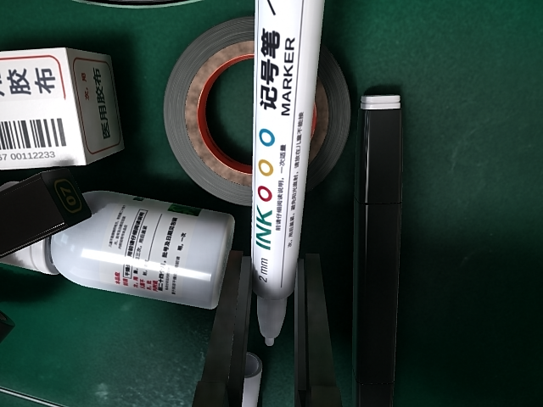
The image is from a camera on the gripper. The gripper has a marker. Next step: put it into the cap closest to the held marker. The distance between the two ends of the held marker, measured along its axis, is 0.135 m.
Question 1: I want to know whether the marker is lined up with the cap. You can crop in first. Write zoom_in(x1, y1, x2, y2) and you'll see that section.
zoom_in(180, 237, 350, 407)
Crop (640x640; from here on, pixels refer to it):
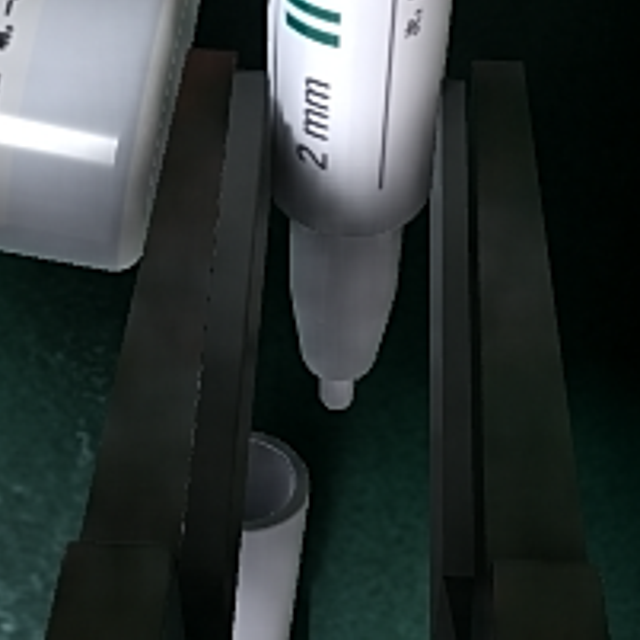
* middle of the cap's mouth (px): [241, 478]
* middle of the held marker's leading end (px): [336, 403]
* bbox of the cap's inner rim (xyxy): [189, 440, 293, 519]
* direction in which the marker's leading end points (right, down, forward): [-0.04, 0.81, 0.59]
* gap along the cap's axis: 16.2 mm
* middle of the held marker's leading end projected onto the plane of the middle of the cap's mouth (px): [320, 524]
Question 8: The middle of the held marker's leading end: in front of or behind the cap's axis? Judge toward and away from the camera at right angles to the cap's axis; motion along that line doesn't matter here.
in front
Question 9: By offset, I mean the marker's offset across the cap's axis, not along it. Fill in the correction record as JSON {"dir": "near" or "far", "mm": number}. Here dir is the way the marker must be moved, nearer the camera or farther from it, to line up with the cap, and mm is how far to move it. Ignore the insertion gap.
{"dir": "far", "mm": 5.0}
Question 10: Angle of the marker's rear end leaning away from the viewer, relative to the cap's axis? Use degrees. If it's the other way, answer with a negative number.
-12
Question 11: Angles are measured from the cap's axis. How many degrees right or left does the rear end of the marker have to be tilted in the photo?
3° right.
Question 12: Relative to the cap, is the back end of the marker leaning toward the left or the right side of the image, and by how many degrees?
Toward the left side, 3 degrees
